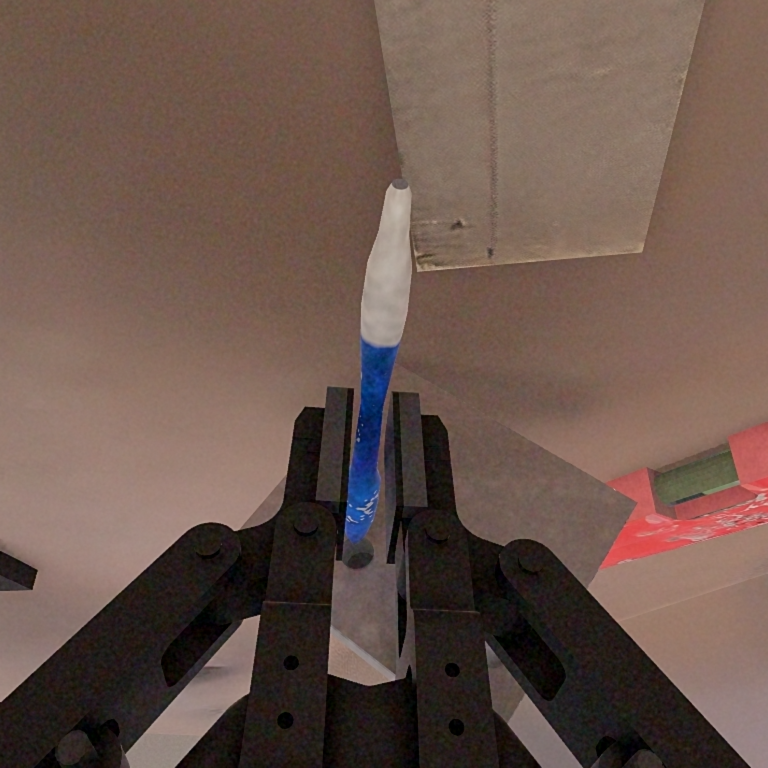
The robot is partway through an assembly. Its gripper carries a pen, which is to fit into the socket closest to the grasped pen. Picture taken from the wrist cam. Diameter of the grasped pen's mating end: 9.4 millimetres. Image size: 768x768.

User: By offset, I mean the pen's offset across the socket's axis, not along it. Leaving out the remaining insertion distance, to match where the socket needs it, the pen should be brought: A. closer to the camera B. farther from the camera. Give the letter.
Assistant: A
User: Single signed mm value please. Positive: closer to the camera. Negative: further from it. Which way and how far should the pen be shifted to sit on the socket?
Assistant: 0.8
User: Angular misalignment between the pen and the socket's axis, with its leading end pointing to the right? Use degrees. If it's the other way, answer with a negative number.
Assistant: -10
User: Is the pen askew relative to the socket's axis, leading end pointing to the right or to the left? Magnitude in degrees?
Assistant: Left, 10 degrees
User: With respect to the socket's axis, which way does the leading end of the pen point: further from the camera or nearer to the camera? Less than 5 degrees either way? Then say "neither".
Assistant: neither
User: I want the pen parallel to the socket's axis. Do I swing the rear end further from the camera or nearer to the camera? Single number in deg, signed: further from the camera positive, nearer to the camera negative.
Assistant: -1
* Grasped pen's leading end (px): (354, 542)
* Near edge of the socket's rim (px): (362, 568)
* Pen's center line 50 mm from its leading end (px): (363, 472)
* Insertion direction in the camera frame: [0.07, 0.52, 0.85]
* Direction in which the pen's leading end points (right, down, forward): [-0.09, 0.59, 0.81]
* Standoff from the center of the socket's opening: 7.7 mm
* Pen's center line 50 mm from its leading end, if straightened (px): (335, 484)
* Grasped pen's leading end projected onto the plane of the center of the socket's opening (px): (356, 550)
